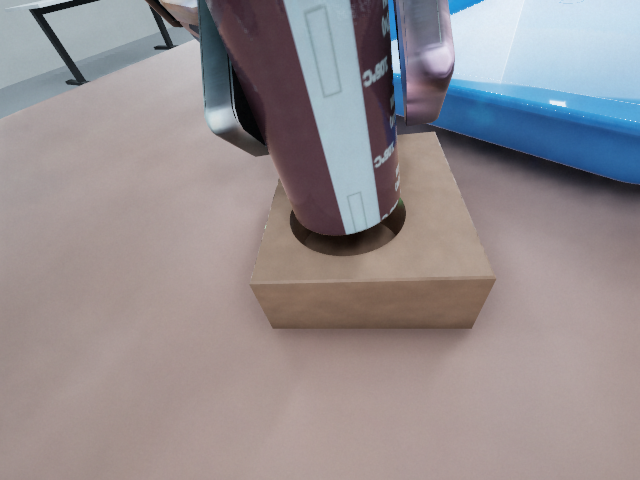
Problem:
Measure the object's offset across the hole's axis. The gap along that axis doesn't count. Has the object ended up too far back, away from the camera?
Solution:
Yes
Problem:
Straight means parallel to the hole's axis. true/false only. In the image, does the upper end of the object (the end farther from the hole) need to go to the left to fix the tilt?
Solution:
false
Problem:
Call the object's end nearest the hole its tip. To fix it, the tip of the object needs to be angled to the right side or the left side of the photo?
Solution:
It needs to be angled to the left side.
